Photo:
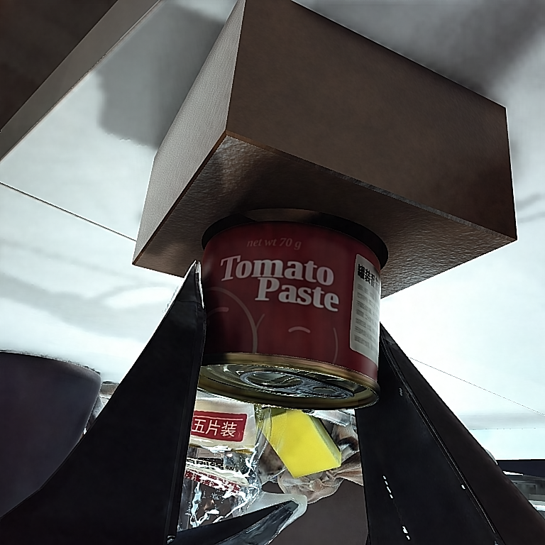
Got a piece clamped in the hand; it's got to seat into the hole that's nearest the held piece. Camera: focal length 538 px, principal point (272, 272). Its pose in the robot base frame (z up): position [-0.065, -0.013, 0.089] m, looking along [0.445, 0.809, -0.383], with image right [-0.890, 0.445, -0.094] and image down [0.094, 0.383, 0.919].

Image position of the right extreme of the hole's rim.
(386, 262)
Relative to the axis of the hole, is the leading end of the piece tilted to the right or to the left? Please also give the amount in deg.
1° right
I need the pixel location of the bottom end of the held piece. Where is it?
(291, 261)
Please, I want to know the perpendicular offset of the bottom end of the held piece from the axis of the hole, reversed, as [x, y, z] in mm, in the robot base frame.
[1.1, 3.4, 0.0]
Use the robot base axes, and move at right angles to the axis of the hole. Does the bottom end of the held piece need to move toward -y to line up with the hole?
no
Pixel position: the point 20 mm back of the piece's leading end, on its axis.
(284, 325)
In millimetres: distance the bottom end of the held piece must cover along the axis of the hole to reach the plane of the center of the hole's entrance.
4.0 mm
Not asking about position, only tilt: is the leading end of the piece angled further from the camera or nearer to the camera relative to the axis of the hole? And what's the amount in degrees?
1° further
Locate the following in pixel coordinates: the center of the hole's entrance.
(293, 254)
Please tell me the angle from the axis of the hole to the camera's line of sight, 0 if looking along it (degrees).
65
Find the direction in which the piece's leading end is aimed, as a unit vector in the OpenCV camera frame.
[0.11, -0.91, 0.40]
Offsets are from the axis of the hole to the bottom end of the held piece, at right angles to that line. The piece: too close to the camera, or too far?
Too close
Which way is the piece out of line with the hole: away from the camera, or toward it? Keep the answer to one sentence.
It is out of line toward the camera.
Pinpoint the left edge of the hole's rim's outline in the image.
(202, 246)
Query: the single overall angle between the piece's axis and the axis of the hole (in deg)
1
